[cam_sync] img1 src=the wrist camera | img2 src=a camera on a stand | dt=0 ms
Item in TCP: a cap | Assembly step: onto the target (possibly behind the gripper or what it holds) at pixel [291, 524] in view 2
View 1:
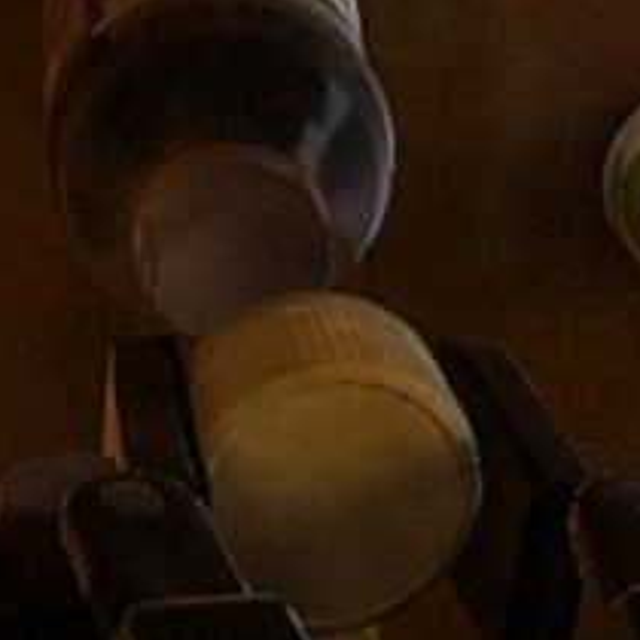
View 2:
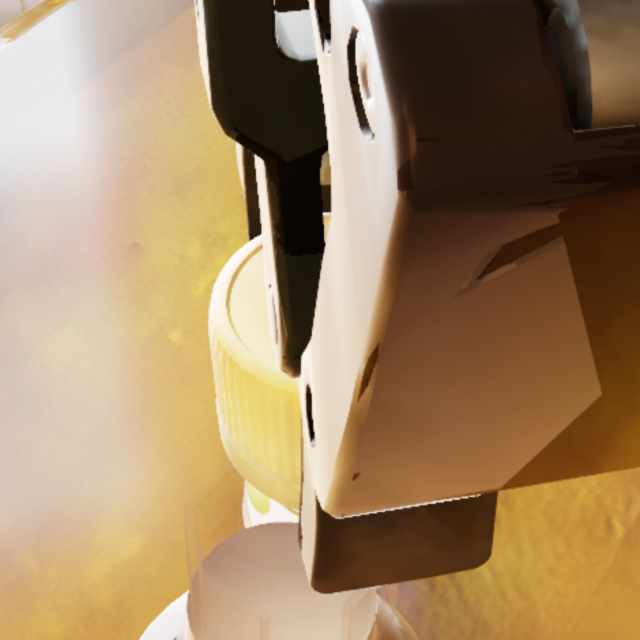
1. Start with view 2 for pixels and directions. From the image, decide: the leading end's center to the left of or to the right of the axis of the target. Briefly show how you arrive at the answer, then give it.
Leading end at (355, 412), target at (291, 524)
Gap along the axis ≈ 12.3 mm
Pushed straight on, it lands at (351, 473)
Its miss has a component of 57.2 px to the right
Scale that way ≈ 7.84 px/mm
Offset = 57.2 / 7.84 = 7.3 mm
So: Right
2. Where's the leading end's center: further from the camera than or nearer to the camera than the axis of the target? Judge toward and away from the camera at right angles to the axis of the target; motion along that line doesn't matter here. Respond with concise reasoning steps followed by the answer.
View 2: leading end at (355, 412), target at (291, 524)
View 1: leading end at (305, 429), target at (249, 312)
Let g be the gap along the axis, d the offset away from view 2's camera, and s the offset to the right in view 2
s ≈ 7.3 mm
In view 2 it looks 13.6 mm out along the axis: 0.58 g + 0.81 d - 0.03 s = 13.6
In view 1 it looks 4.0 mm across the axis (right is positive): 0.89 d - 0.46 s = 4.0
Solving: g = 12.3 mm, d = 8.3 mm
So: Further
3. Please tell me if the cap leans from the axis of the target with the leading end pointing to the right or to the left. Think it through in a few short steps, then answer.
Leading end at (355, 412)
10 mm back along its center line: (354, 356)
If it were straight, that would be at (359, 358)
The difference has a component of 5.3 px to the left
At about 8.4 px/mm, that's 5.3 / 8.4 = 0.6 mm
Its tail end leans asin(0.6 / 10) = 3° that way, so its leading end points to the right
So: Right
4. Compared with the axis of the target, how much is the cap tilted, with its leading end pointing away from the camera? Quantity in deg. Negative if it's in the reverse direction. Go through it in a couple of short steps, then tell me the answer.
Leading end at (355, 412)
10 mm back along its center line: (354, 356)
If it were straight, that would be at (359, 358)
The difference has a component of 1.9 px further from the camera
At about 6.24 px/mm, that's 1.9 / 6.24 = 0.3 mm
Its tail end leans asin(0.3 / 10) = 2° that way, so its leading end points nearer to the camera
So: -2
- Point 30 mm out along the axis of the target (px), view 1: (270, 430)
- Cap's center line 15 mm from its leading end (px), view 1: (326, 488)
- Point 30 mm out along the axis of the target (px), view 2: (295, 364)
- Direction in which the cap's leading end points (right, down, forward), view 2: [0.00, 0.75, 0.66]
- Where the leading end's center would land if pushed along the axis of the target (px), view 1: (294, 381)
